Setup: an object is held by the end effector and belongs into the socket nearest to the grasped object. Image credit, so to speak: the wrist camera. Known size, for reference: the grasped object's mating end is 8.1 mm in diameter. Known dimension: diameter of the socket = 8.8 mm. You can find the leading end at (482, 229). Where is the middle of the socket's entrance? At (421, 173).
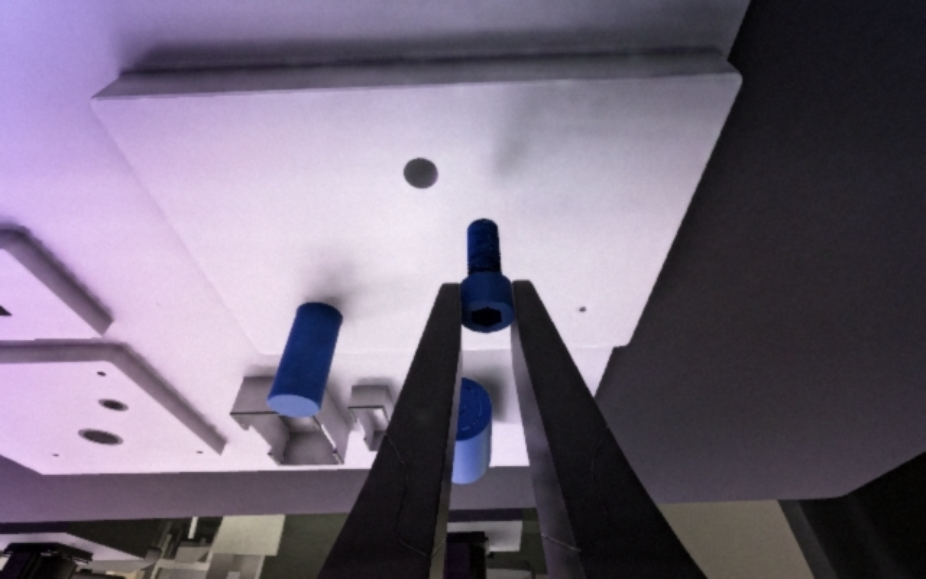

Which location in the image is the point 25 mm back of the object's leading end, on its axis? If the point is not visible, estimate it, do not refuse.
(486, 305)
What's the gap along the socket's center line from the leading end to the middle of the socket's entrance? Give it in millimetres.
12 mm
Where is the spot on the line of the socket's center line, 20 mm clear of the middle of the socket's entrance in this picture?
(415, 221)
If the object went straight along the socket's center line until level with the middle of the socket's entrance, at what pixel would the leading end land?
(480, 200)
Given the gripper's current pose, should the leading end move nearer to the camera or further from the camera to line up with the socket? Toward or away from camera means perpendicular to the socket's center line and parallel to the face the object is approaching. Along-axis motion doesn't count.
nearer
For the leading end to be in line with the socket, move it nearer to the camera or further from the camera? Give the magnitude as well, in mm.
nearer, 8 mm
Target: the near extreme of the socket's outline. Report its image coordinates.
(420, 158)
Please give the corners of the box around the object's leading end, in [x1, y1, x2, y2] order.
[466, 216, 498, 240]
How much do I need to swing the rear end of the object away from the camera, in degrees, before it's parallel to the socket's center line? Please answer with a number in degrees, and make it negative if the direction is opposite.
-2.8
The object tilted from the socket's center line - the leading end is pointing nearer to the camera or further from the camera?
nearer
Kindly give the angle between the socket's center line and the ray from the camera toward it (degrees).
32.5°
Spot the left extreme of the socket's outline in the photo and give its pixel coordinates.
(403, 173)
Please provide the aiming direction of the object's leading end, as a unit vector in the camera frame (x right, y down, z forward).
[-0.01, -0.77, 0.64]
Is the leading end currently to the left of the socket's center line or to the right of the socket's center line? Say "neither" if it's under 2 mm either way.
right
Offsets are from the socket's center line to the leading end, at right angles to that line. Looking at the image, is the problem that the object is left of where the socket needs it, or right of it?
It's right of it.
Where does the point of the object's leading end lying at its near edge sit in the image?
(483, 216)
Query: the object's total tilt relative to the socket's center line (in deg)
2.8°
